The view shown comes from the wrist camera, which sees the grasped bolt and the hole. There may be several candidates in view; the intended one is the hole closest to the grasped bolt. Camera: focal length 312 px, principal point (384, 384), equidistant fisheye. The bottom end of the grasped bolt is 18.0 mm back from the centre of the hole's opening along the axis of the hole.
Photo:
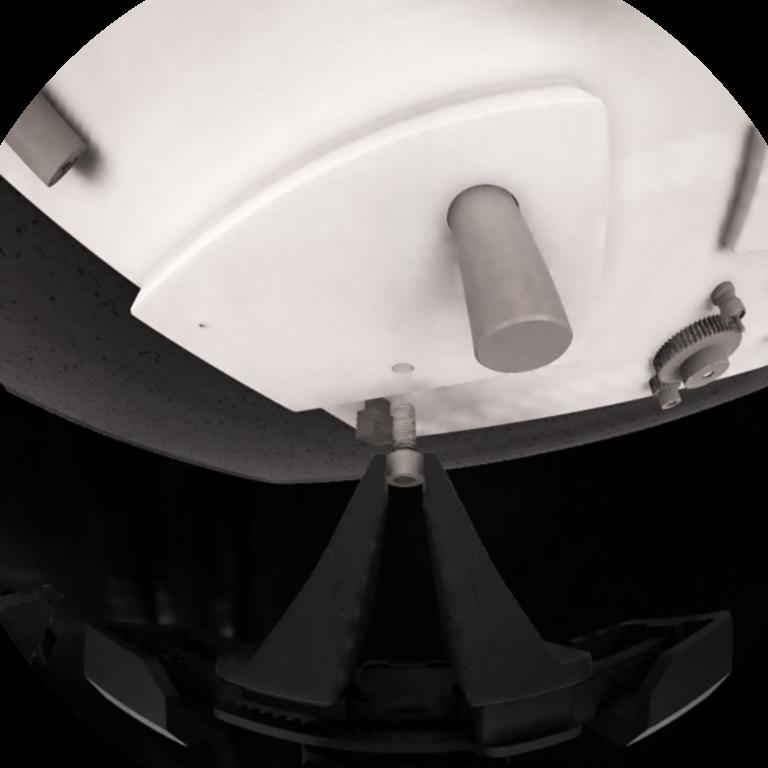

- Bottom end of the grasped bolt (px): (404, 408)
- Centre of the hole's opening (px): (403, 369)
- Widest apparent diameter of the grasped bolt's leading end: 22 px
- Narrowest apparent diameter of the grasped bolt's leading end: 13 px
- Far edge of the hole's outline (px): (403, 374)
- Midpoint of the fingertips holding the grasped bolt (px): (408, 456)
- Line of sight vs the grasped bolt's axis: 55 degrees
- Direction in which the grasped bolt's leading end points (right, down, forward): [0.02, -0.77, 0.64]
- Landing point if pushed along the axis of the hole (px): (403, 366)

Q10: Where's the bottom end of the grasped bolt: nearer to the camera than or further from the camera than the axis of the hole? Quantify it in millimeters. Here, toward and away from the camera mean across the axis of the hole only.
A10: 2.2 mm nearer

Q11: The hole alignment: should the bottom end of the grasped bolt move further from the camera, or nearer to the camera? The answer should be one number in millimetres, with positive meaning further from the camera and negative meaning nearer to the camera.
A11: 2.2

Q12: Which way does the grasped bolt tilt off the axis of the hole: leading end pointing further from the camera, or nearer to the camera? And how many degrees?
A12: 13 degrees further
